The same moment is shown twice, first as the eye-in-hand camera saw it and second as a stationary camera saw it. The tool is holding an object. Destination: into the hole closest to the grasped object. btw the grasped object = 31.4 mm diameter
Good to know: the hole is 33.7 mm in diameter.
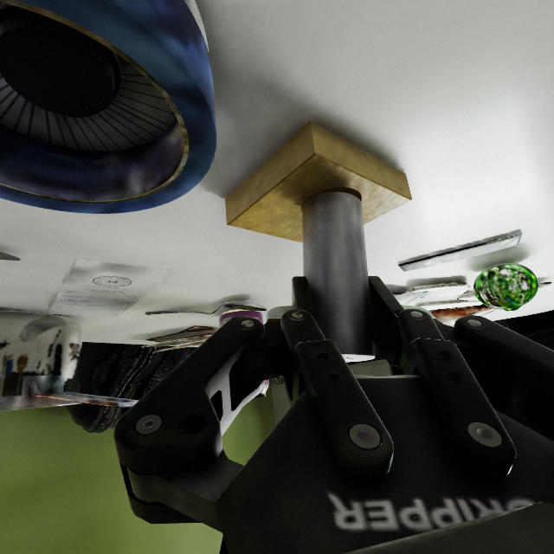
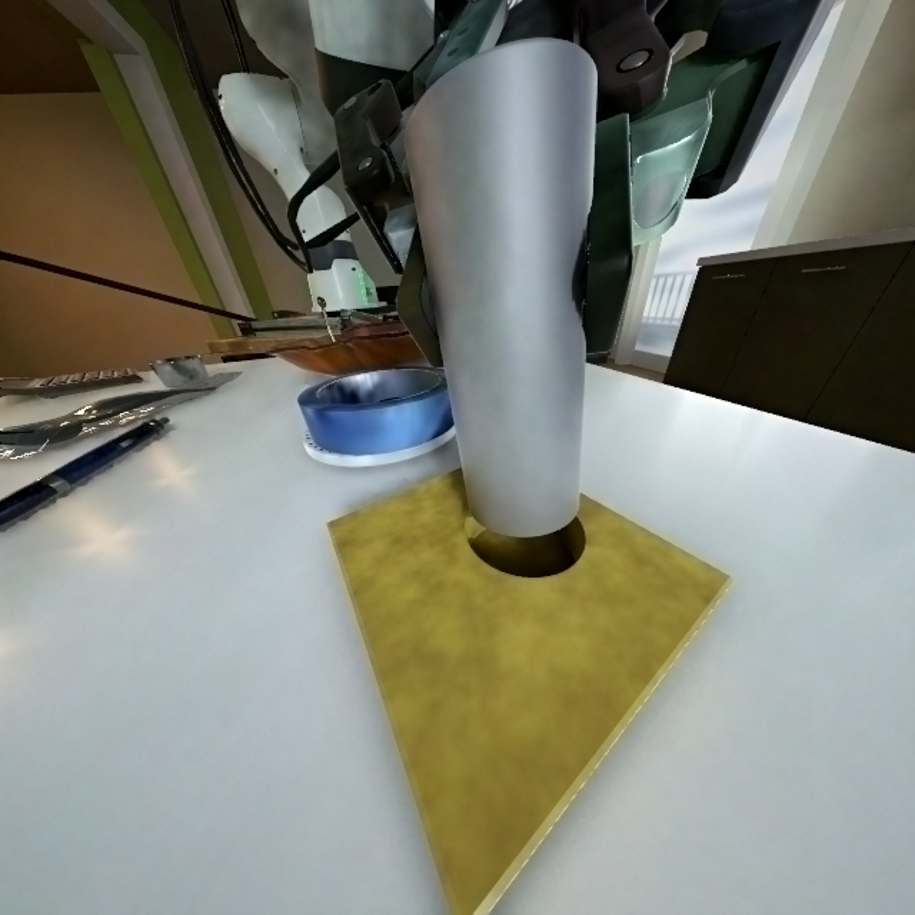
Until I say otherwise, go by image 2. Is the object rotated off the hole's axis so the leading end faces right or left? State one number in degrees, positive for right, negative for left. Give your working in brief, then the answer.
Leading end at (521, 499)
50 mm back along its center line: (507, 310)
If it were straight, that would be at (534, 307)
The difference has a component of 26.8 px left
At about 4.9 px/mm, that's 26.8 / 4.9 = 5.5 mm
Its back end leans asin(5.5 / 50) = 6° that way, so its leading end points right
Answer: 6

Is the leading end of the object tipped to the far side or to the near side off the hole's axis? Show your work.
If it were straight, the object would be seen about 51° from end-on
It's seen about 54° from end-on
Its back end leans 54 - 51 = 3° to the far side, so its leading end points to the near side
Answer: near side

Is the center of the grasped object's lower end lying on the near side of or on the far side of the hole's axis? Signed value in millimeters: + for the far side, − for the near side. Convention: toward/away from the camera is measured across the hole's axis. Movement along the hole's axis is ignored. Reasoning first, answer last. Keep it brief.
Image 2: leading end at (521, 499), hole at (522, 526)
Image 1: leading end at (331, 209), hole at (330, 204)
Let g be the gap along the axis, d the offset away from image 2's camera, and s the offset to the right in image 2
s ≈ -0.9 mm
In image 2 it looks 7.7 mm out along the axis: 0.71 g + 0.7 d + 0.01 s = 7.7
In image 1 it looks 2.5 mm out along the axis: 0.88 g - 0.47 d + 0.07 s = 2.5
Solving: g = 5.7 mm, d = 5.2 mm
Answer: 5.2
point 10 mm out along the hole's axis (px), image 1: (333, 220)
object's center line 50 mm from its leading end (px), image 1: (336, 299)
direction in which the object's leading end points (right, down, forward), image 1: [0.01, -0.94, 0.34]
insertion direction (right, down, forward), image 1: [-0.10, -0.95, 0.30]
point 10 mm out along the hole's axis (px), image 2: (524, 499)
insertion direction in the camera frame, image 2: [0.07, 0.86, 0.51]
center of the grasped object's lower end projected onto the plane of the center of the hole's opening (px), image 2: (520, 513)
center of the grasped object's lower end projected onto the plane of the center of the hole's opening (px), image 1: (330, 199)

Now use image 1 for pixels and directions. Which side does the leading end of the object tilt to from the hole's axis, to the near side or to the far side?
far side

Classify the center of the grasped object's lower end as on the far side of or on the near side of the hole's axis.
near side
